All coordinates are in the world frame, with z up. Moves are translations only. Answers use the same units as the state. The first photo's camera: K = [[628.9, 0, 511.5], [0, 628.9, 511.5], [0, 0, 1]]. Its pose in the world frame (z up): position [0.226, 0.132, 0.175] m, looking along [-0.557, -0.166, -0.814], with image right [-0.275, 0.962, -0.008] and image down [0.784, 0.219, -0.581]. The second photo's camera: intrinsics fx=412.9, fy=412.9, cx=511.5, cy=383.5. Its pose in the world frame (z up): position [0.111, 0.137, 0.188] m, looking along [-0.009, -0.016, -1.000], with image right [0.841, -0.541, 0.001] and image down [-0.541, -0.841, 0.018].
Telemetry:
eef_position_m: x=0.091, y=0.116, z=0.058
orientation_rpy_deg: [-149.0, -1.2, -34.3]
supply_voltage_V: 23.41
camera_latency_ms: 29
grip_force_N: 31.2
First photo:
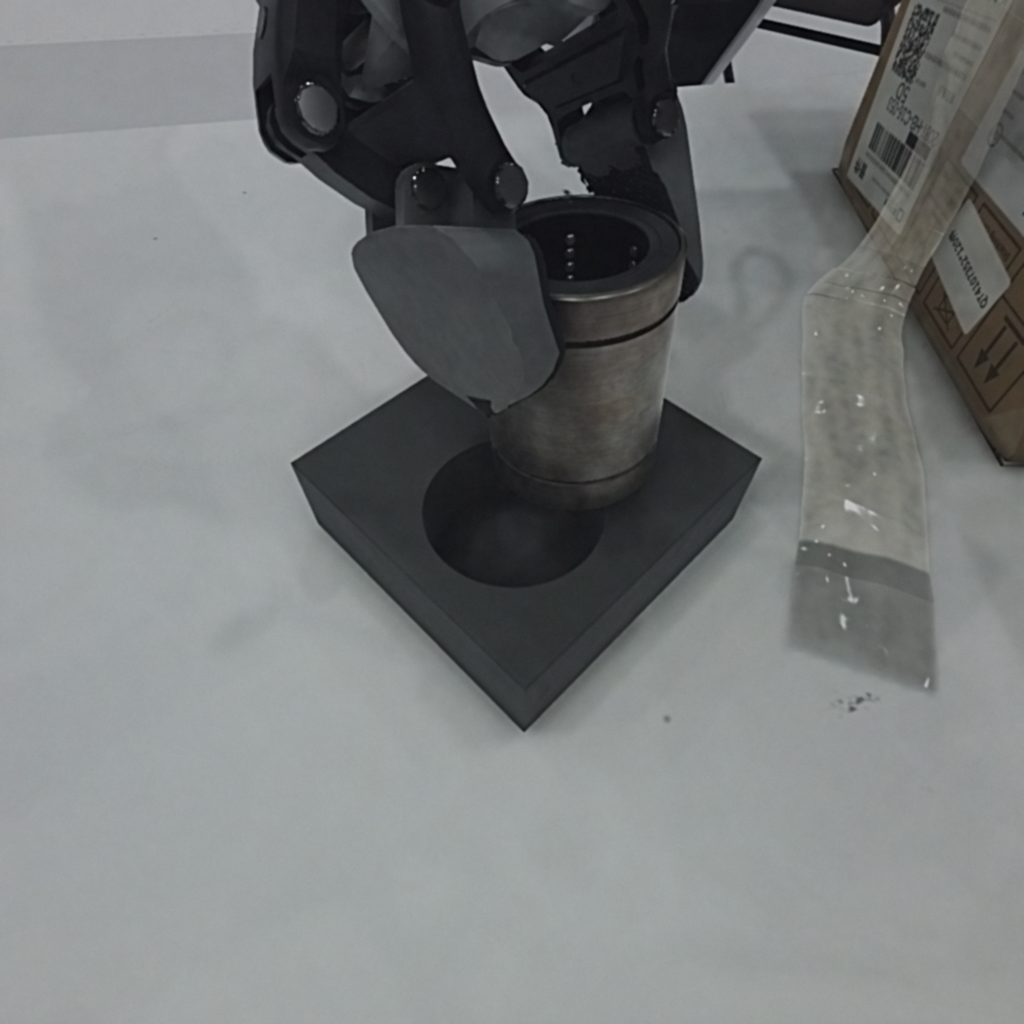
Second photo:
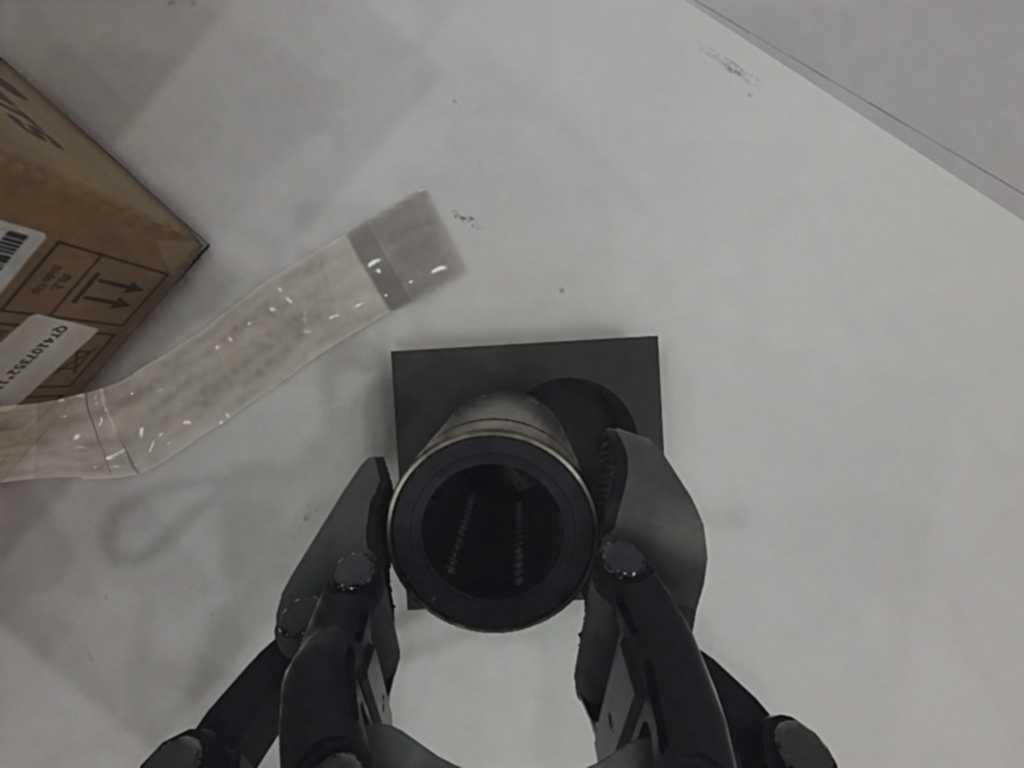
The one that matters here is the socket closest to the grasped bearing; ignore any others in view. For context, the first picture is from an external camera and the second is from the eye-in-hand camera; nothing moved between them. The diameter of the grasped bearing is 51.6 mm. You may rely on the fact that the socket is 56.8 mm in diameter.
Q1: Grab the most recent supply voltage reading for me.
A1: 23.41 V
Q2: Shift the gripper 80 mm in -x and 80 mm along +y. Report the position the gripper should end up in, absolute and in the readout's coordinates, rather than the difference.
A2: x=0.011, y=0.196, z=0.058
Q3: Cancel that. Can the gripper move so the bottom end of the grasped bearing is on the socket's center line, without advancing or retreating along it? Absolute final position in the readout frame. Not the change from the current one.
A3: x=0.115, y=0.103, z=0.058
